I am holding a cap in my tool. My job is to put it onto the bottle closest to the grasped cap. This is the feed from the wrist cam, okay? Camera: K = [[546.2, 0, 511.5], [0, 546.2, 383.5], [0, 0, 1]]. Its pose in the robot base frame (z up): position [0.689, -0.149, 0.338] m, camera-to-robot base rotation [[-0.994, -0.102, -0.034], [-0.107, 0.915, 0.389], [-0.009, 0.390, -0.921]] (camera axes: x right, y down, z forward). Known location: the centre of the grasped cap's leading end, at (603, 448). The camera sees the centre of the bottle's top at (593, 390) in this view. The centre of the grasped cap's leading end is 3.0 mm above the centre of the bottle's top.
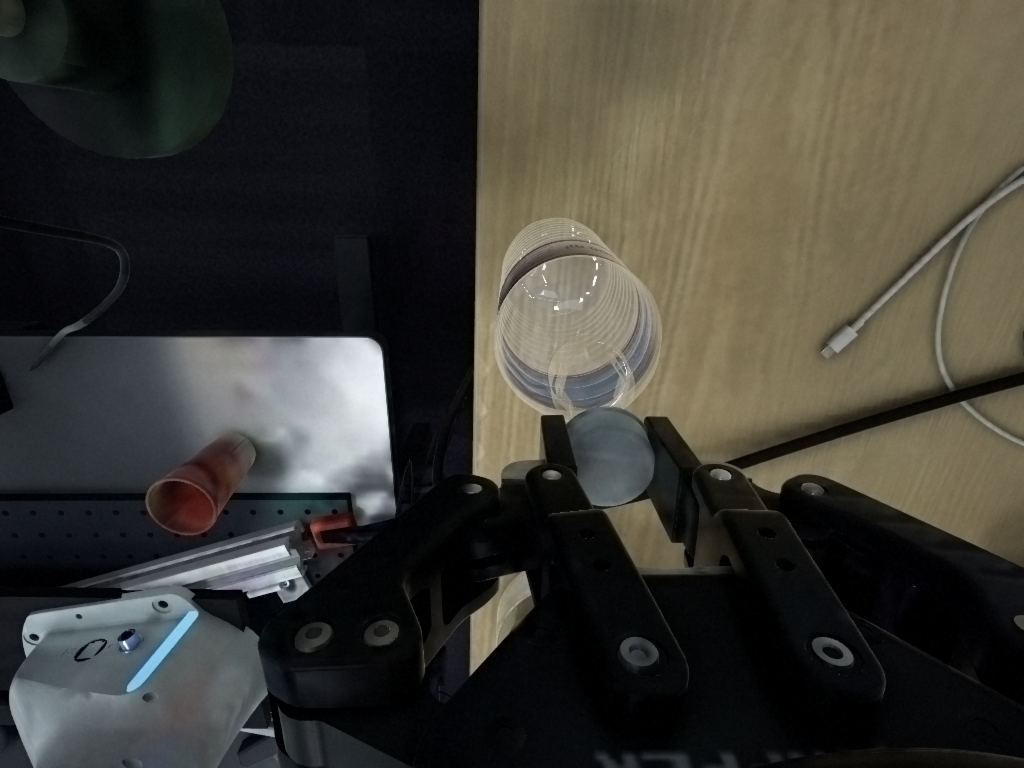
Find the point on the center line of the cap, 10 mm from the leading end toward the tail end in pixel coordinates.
(608, 465)

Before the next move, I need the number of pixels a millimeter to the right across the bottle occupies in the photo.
3.3

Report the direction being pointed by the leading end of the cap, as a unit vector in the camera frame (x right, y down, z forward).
[0.00, -0.39, 0.92]

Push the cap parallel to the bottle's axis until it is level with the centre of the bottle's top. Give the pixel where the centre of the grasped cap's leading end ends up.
(601, 443)

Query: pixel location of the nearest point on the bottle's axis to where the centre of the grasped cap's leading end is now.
(594, 394)

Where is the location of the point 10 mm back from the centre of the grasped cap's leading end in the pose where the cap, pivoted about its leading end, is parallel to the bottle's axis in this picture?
(608, 465)

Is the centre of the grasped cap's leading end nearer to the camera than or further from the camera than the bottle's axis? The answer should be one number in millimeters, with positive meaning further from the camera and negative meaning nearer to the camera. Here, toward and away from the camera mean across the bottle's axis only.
18.5

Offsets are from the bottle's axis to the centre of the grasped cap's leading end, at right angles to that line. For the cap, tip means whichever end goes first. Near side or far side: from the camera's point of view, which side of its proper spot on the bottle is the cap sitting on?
Far side

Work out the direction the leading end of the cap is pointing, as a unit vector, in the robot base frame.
[0.01, 0.00, -1.00]

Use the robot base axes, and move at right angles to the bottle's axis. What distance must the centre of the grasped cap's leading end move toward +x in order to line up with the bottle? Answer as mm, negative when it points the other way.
5.7

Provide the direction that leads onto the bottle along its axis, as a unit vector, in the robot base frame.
[0.00, 0.00, -1.00]

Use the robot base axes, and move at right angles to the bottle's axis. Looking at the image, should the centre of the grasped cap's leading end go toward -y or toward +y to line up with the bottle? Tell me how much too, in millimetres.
17.8 mm -y

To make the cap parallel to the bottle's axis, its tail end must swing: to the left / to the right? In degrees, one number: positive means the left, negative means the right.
1
